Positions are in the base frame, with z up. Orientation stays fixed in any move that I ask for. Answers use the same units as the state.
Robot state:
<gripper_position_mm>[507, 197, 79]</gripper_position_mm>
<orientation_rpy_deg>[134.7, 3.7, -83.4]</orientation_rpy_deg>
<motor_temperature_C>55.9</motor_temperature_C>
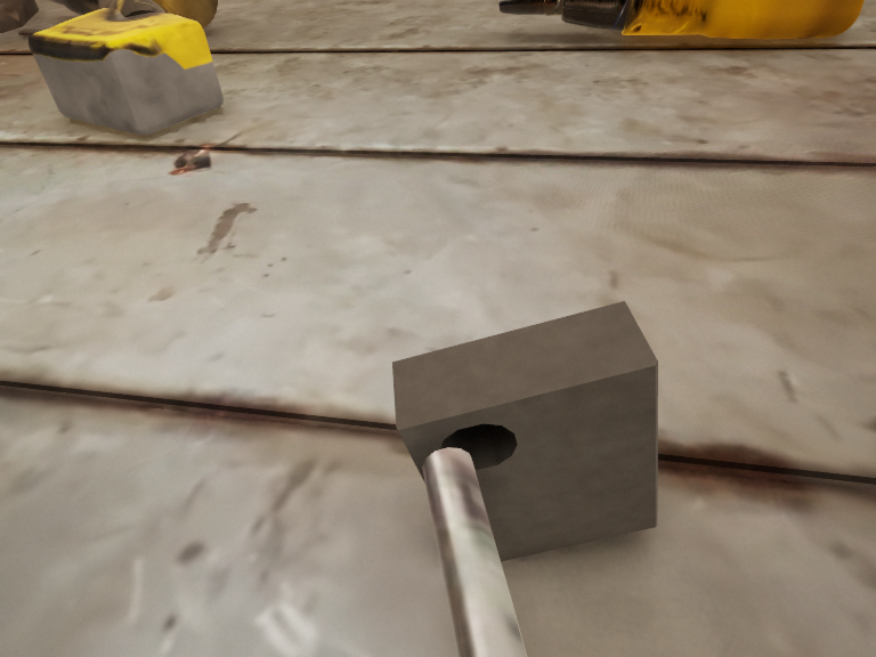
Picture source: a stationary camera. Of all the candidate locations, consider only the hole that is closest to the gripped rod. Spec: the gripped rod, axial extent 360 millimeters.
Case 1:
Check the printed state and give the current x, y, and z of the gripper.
[507, 197, 79]
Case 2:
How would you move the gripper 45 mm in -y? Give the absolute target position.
[507, 152, 79]
